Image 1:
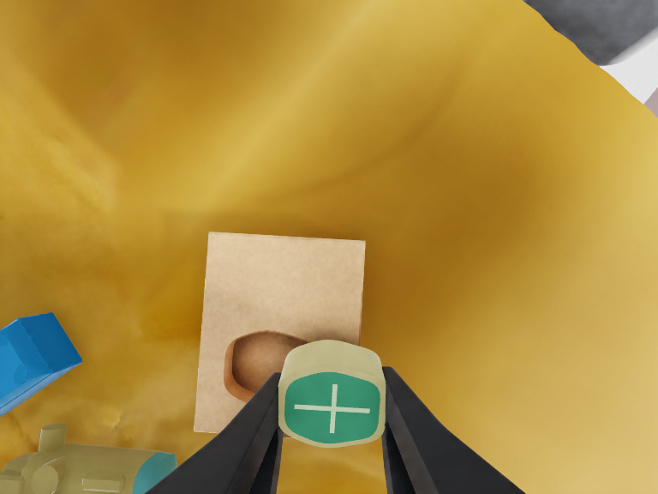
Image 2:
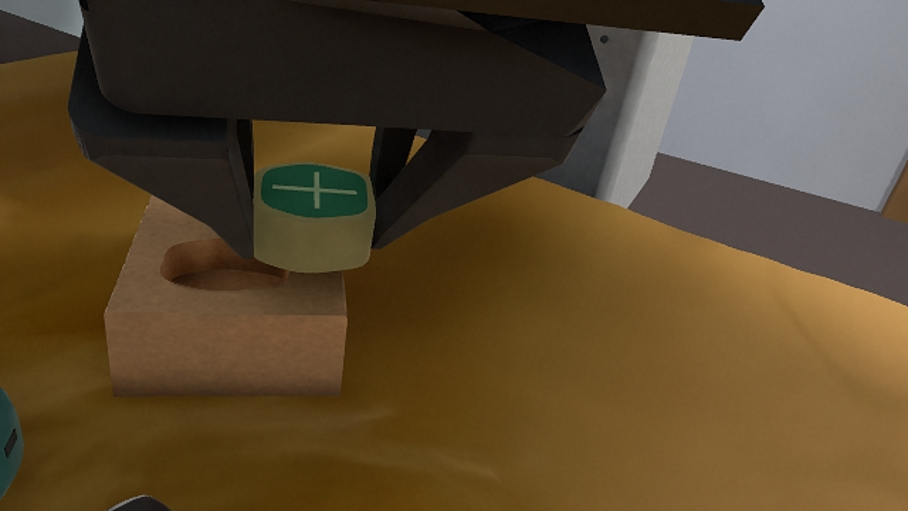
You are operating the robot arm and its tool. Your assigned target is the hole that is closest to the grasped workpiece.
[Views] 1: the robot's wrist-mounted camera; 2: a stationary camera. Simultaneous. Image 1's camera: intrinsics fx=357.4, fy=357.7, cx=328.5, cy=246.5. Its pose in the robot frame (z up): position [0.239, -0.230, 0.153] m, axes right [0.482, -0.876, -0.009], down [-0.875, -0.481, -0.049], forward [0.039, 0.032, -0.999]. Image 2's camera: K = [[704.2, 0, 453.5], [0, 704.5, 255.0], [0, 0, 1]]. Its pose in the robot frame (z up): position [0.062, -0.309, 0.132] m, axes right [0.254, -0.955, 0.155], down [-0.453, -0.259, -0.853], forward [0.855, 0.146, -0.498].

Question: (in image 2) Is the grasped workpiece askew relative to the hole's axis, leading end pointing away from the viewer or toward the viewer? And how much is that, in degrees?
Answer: away, 12°

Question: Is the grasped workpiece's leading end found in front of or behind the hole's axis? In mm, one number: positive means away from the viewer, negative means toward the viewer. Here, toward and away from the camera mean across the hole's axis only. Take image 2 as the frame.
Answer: +0.4
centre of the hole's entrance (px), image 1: (270, 369)
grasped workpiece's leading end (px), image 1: (331, 377)
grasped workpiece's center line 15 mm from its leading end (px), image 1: (332, 406)
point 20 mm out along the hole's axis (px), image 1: (257, 390)
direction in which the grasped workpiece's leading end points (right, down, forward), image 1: [0.01, -0.15, 0.99]
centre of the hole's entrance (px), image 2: (226, 263)
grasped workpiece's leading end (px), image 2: (310, 239)
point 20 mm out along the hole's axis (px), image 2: (226, 192)
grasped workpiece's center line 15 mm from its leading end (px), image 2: (314, 193)
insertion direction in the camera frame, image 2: [-0.15, 0.85, 0.50]
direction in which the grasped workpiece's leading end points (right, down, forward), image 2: [-0.20, 0.73, 0.65]
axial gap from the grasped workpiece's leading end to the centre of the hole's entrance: 7.5 mm
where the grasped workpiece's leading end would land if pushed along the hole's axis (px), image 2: (309, 264)
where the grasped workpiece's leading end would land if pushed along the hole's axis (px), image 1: (332, 370)

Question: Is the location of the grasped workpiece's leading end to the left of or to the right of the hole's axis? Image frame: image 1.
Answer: right

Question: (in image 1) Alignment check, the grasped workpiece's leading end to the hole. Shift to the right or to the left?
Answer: left
